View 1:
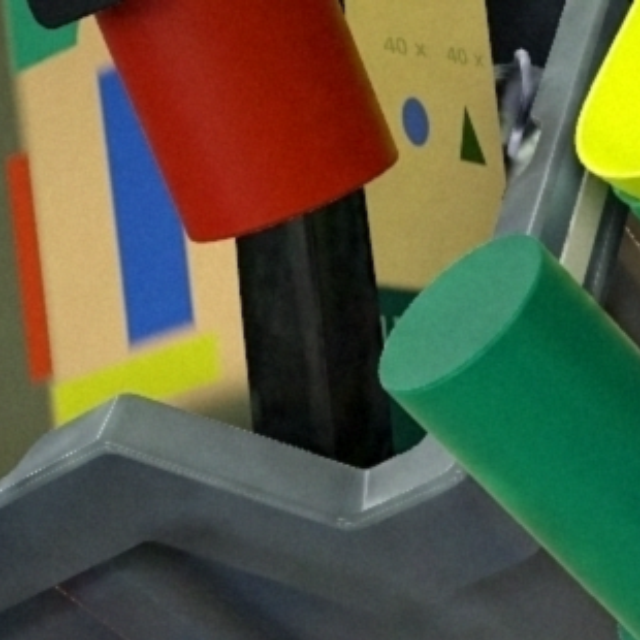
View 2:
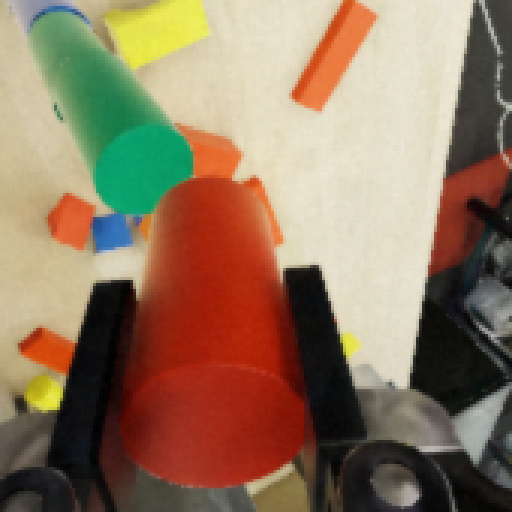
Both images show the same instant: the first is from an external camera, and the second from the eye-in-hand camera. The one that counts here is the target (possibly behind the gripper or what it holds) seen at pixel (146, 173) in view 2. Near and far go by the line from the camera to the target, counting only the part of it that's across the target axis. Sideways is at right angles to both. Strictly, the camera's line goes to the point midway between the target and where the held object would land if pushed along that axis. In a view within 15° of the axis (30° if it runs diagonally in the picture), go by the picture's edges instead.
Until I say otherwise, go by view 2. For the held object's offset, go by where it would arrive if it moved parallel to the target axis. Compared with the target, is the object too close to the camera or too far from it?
Too far
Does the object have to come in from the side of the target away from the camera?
Yes
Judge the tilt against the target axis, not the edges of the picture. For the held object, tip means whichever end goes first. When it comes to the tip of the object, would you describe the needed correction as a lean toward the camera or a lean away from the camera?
Toward
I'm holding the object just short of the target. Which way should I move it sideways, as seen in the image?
Left.
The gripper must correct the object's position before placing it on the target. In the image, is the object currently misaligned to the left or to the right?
To the right
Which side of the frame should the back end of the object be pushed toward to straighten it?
Right
